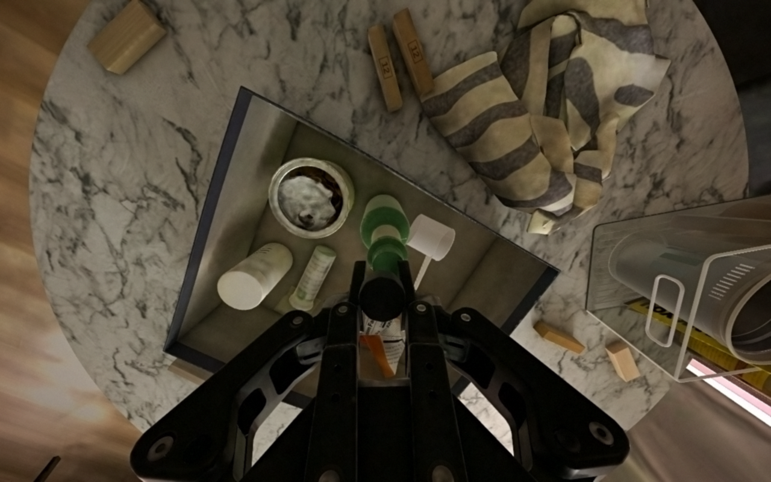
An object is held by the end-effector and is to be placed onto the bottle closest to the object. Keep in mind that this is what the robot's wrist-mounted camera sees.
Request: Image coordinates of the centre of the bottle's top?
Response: (388, 266)

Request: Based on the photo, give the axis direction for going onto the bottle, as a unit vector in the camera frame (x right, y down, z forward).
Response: [-0.02, -0.31, 0.95]

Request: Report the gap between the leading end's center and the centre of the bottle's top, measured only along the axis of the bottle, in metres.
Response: 0.023 m

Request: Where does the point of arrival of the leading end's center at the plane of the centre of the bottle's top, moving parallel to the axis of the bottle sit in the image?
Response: (381, 271)

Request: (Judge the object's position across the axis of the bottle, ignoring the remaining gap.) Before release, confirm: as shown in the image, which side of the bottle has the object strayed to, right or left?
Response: Left

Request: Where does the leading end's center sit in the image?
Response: (382, 290)

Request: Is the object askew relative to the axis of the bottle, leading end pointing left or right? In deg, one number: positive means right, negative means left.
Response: 0

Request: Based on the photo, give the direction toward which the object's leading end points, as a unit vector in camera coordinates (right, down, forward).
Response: [-0.01, -0.13, 0.99]

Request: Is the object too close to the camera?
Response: No.

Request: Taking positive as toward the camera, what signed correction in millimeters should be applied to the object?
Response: +3 mm

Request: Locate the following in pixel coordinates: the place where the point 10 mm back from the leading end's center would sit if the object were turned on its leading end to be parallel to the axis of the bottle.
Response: (382, 300)

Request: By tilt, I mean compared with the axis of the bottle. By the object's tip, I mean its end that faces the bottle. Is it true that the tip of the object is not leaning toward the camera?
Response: Yes

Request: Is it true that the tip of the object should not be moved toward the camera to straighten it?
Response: No

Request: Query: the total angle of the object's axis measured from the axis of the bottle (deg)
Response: 10 deg
